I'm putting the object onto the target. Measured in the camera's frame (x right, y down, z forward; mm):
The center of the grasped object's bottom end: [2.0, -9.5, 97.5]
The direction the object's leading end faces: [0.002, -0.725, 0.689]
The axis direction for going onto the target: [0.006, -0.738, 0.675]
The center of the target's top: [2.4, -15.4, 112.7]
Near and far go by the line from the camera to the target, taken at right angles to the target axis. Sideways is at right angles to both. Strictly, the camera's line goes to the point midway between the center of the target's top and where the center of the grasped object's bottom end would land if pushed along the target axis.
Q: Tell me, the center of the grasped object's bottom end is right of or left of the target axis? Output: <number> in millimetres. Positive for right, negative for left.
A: 0
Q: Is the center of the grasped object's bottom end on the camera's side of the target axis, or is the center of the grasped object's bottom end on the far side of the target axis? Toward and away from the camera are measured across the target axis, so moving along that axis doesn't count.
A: camera's side
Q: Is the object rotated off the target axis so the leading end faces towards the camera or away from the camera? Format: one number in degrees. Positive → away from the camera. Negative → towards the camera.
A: +1
